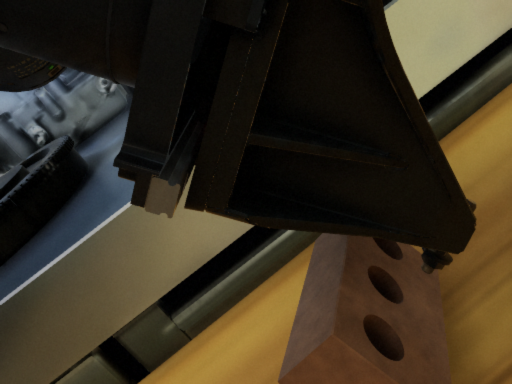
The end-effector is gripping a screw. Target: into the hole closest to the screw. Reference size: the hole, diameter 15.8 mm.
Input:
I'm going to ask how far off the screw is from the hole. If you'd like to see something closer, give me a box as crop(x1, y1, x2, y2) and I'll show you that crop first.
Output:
crop(292, 164, 512, 384)
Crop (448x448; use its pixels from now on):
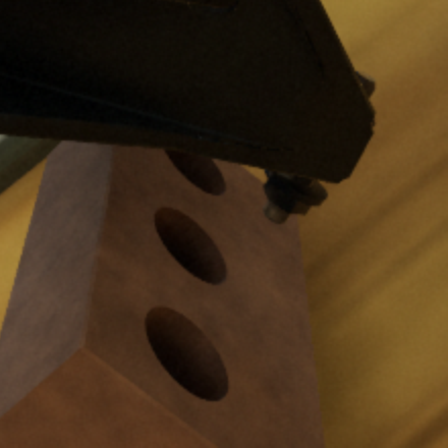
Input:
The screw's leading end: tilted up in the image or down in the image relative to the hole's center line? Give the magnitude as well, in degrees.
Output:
Down, 14°
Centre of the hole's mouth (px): (190, 244)
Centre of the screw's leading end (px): (272, 217)
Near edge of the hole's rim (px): (174, 258)
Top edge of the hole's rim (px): (158, 208)
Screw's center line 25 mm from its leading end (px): (358, 89)
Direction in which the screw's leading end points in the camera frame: [-0.39, 0.83, 0.40]
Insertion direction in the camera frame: [-0.57, 0.68, 0.47]
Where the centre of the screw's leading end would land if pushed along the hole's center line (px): (211, 269)
